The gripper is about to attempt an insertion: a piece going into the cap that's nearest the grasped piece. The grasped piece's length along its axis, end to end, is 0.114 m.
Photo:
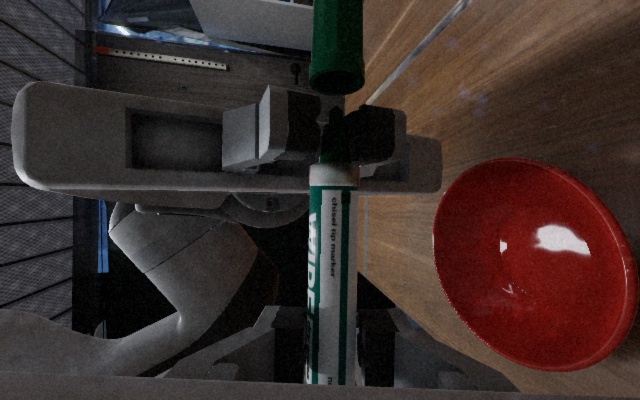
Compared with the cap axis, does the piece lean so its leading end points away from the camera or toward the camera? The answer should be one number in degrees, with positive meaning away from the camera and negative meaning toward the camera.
-2

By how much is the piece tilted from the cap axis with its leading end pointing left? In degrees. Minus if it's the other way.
-1

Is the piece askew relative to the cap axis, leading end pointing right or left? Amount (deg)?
1° right

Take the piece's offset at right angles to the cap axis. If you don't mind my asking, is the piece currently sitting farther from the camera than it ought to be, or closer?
farther

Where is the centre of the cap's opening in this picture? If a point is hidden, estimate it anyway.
[336, 83]

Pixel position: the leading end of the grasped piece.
[336, 105]

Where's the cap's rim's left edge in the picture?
[313, 83]

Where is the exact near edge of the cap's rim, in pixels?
[336, 70]

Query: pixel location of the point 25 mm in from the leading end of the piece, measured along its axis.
[334, 180]

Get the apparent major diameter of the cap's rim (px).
47

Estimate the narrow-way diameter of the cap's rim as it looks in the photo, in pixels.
24

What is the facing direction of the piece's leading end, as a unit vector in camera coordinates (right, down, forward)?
[0.02, -1.00, -0.02]

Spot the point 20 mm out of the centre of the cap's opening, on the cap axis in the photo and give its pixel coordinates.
[336, 145]

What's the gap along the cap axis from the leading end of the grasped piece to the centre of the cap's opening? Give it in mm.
5.7 mm

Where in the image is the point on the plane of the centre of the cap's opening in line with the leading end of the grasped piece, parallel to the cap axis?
[336, 88]

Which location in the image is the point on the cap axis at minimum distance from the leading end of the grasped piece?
[336, 101]

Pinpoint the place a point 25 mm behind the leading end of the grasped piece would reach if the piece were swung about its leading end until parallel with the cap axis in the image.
[335, 180]
